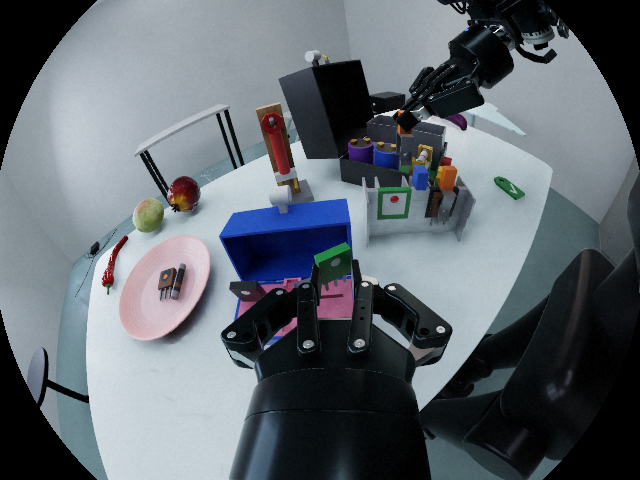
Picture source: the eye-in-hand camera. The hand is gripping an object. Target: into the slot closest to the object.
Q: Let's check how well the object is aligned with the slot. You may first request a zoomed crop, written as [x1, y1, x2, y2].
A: [290, 220, 390, 320]
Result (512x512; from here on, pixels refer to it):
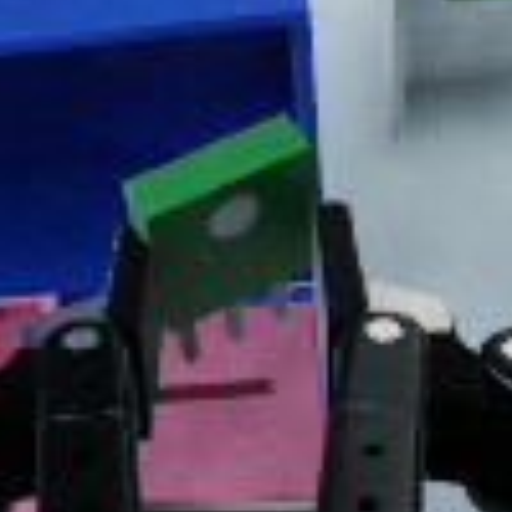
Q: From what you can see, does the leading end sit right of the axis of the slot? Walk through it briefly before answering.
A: Leading end at [236, 341], slot at [213, 391]
Gap along the axis ≈ 16.5 mm
Pushed straight in, it lands at [242, 381]
Its miss has a component of 30.4 px right
Scale that way ≈ 4.79 px/mm
Offset = 30.4 / 4.79 = 6.3 mm
Final answer: Yes
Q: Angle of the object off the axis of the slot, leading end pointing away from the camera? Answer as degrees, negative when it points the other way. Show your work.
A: If it were straight, the object would be seen about 31° from end-on
It's seen about 32° from end-on
Its rear end leans 32 - 31 = 1° away from the camera, so its leading end points towards the camera
Final answer: -1
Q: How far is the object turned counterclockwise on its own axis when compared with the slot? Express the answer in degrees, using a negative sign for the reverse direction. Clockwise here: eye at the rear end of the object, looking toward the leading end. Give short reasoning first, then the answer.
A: Across its leading end, its midline runs from [187, 364] to [284, 318]
Matched to the slot, that would run from [181, 344] to [291, 337]
So it's rolled about 25° counterclockwise
Final answer: 25
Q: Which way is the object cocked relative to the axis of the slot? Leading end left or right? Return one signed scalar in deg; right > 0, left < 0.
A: -2
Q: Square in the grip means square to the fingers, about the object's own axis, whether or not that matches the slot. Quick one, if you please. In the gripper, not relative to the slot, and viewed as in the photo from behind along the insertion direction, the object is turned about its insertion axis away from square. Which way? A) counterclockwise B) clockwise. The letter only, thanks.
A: A
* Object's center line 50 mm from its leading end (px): [219, 179]
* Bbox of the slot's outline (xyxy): [154, 378, 272, 403]
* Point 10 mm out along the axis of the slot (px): [209, 367]
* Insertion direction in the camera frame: [0.14, 0.68, 0.72]
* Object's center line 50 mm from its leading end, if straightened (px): [211, 184]
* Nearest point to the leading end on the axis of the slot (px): [205, 351]
